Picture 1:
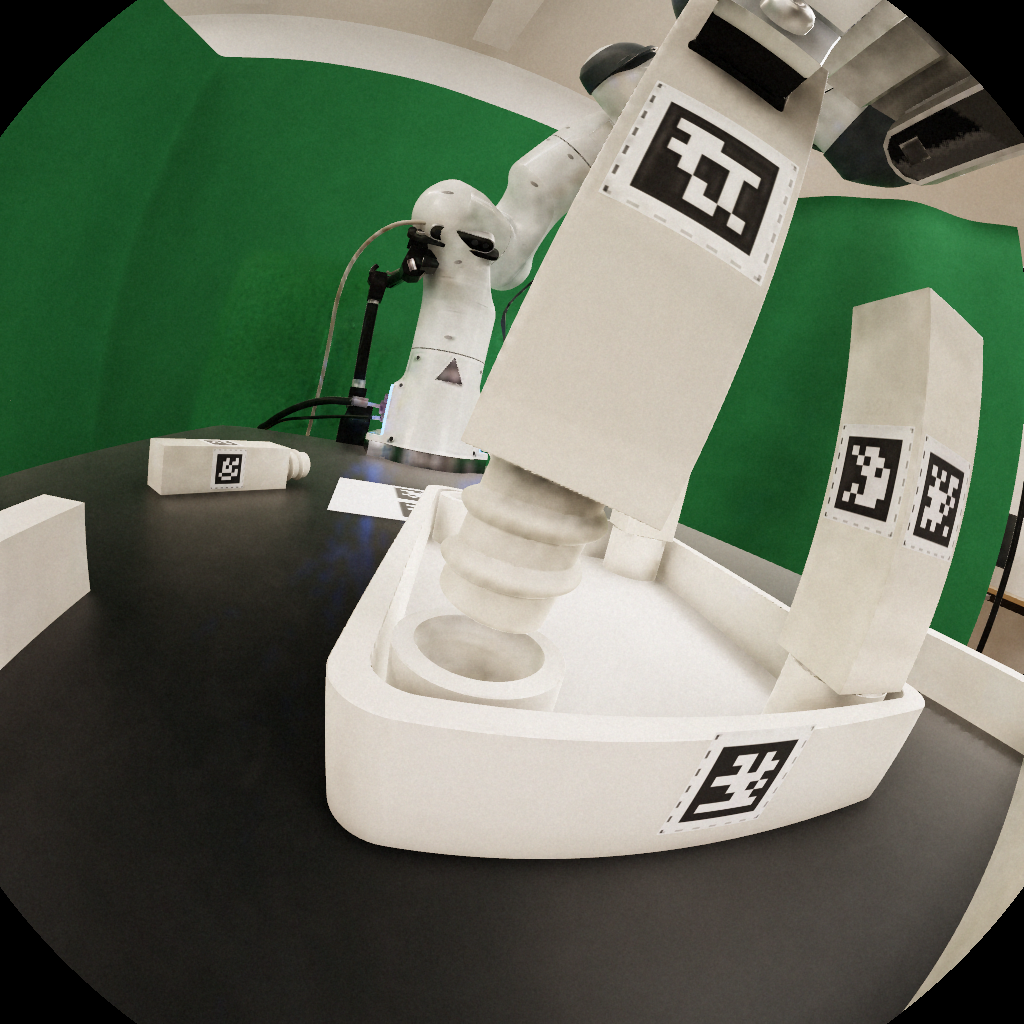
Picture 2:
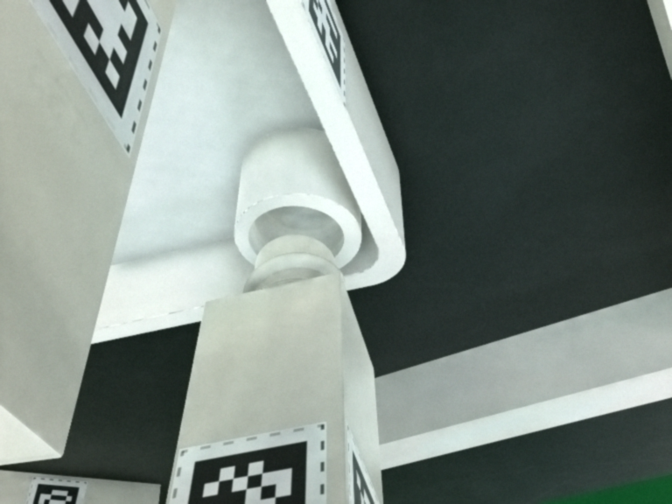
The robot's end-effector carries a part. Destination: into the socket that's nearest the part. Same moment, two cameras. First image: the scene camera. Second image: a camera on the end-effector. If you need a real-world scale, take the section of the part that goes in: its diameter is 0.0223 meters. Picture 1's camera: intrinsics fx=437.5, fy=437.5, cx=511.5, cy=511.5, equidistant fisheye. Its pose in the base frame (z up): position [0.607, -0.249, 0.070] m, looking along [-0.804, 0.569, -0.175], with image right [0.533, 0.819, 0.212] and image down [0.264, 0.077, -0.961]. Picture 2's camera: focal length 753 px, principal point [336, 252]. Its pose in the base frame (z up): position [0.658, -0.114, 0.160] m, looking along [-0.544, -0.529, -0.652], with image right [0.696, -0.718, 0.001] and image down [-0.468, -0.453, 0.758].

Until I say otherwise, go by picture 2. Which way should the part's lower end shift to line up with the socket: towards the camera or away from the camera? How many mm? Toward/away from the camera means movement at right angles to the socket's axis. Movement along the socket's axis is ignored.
0 mm

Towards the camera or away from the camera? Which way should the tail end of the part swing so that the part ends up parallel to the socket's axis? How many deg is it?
Away, 12°

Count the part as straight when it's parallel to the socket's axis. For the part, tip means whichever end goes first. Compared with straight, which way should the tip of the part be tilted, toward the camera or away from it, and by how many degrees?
Toward the camera, 12°
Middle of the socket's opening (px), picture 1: [480, 644]
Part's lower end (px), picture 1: [490, 602]
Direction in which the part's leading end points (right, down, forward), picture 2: [-0.01, -0.60, 0.80]

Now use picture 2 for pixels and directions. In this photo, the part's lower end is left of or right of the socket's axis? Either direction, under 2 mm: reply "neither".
neither
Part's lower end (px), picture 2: [296, 265]
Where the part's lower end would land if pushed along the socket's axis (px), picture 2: [297, 238]
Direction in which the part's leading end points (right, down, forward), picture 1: [-0.41, 0.89, 0.22]
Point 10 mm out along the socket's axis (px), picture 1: [491, 596]
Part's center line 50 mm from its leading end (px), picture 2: [288, 422]
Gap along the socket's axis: 9 mm
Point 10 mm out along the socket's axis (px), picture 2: [294, 269]
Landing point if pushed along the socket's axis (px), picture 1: [481, 645]
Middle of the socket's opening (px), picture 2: [296, 238]
